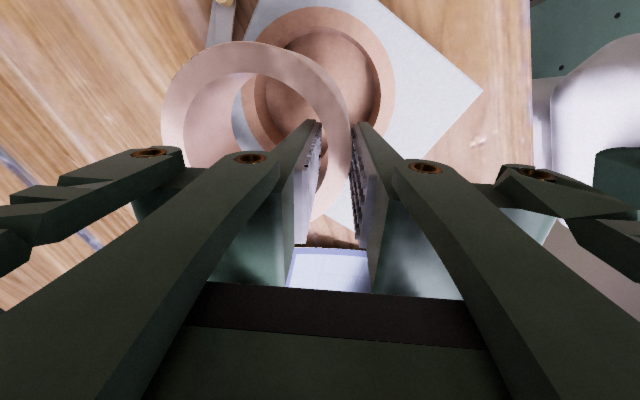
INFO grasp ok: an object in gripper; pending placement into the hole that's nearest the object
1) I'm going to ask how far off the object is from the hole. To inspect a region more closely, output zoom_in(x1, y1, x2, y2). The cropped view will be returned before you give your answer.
zoom_in(150, 0, 480, 330)
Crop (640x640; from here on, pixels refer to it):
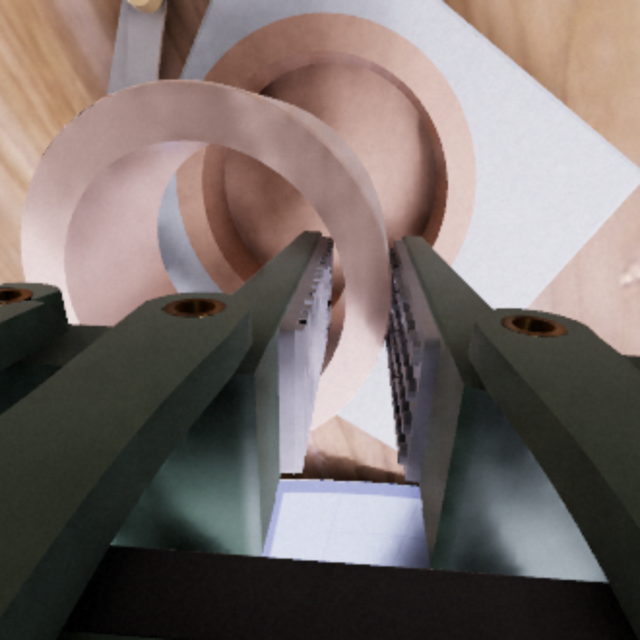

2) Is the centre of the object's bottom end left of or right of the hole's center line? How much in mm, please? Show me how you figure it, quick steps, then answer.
Leading end at [254, 247], hole at [323, 199]
Gap along the axis ≈ 23.3 mm
Pushed straight in, it lands at [269, 232]
Its miss has a component of 54.9 px left
Scale that way ≈ 2.93 px/mm
Offset = 54.9 / 2.93 = 18.7 mm
=> left, 18.7 mm

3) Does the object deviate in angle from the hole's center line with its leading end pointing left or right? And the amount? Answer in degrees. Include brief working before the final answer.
Leading end at [254, 247]
30 mm back along its center line: [229, 274]
If it were straight, that would be at [229, 274]
The difference has a component of 0.2 px left
At about 3.95 px/mm, that's 0.2 / 3.95 = 0.1 mm
Its tail end leans asin(0.1 / 30) = 0° that way
=> 0°

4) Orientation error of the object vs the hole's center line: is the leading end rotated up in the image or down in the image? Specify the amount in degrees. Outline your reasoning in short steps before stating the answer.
Leading end at [254, 247]
30 mm back along its center line: [229, 274]
If it were straight, that would be at [229, 274]
The difference has a component of 0.0 px down in the image
At about 4.01 px/mm, that's 0.0 / 4.01 = 0.0 mm
Its tail end leans asin(0.0 / 30) = 0° that way
=> 0°

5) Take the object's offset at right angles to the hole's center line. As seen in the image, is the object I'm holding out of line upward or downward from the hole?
downward

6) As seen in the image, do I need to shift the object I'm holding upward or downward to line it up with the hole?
upward
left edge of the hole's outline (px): [203, 198]
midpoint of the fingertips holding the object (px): [358, 284]
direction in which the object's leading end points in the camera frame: [0.08, -0.48, 0.88]
